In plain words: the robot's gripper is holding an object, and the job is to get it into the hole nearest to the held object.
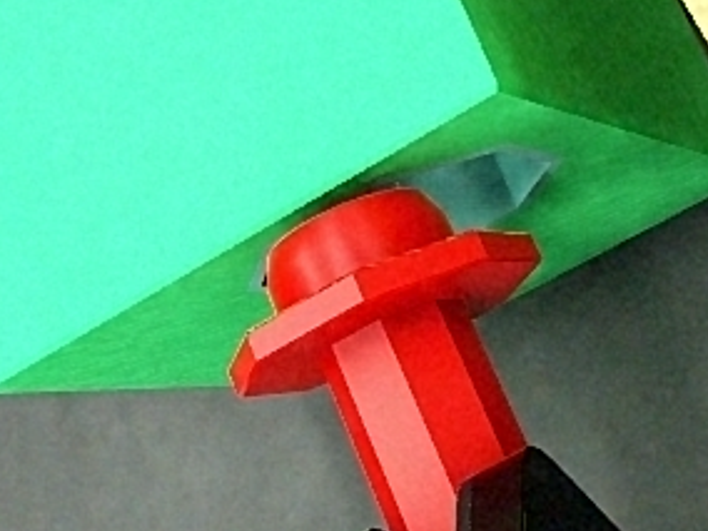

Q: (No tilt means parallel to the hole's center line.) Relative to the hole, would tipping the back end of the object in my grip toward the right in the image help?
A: No

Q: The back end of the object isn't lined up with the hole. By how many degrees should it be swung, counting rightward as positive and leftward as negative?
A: -1.7°

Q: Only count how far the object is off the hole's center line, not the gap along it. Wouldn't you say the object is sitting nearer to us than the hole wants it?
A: Yes

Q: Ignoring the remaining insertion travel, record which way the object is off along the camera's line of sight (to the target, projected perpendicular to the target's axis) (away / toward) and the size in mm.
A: Toward, 16 mm

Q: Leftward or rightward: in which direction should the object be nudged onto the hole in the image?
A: Rightward

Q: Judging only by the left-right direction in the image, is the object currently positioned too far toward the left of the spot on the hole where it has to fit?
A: Yes
